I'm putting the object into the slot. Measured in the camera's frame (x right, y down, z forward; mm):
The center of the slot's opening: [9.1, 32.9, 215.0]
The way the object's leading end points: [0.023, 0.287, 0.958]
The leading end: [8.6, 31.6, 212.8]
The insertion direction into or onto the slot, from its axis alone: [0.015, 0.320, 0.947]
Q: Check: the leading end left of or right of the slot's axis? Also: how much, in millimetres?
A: 0 mm
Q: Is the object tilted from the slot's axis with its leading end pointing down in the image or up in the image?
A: up
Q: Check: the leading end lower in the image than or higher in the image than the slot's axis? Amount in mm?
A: higher, 1 mm
